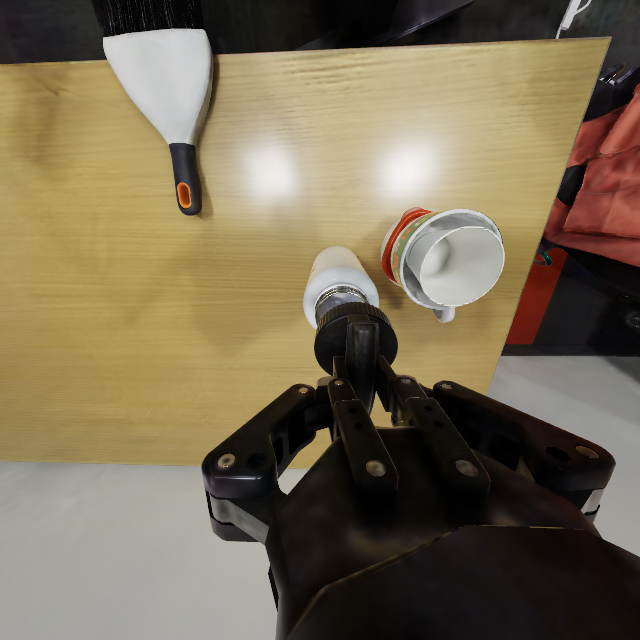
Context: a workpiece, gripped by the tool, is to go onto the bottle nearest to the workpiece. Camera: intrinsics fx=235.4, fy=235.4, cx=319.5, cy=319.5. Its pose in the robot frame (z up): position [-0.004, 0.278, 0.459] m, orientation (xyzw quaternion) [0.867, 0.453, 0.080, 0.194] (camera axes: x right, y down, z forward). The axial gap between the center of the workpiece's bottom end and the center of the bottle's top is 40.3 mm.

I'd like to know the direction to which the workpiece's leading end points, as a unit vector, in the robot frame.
[-0.05, 0.05, -1.00]
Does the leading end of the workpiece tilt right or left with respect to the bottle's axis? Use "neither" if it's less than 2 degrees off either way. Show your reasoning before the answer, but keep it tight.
Leading end at (353, 335)
50 mm back along its center line: (358, 373)
If it were straight, that would be at (360, 369)
The difference has a component of 1.8 px left
At about 1.43 px/mm, that's 1.8 / 1.43 = 1.3 mm
Its rear end leans asin(1.3 / 50) = 1° that way, so its leading end points right
=> neither
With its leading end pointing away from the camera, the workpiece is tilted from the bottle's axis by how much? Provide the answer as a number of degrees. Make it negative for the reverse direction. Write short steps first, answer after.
If it were straight, the workpiece would be seen about 28° from end-on
It's seen about 32° from end-on
Its rear end leans 32 - 28 = 4° away from the camera, so its leading end points toward the camera
=> -4
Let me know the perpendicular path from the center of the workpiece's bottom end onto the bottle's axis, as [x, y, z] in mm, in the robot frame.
[-4.3, -6.0, 0.0]
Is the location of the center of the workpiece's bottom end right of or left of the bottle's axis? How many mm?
7.2 mm right
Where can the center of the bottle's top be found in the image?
(342, 317)
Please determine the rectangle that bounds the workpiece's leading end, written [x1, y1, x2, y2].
[315, 301, 391, 365]
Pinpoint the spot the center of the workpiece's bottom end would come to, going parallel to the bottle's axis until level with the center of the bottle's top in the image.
(349, 318)
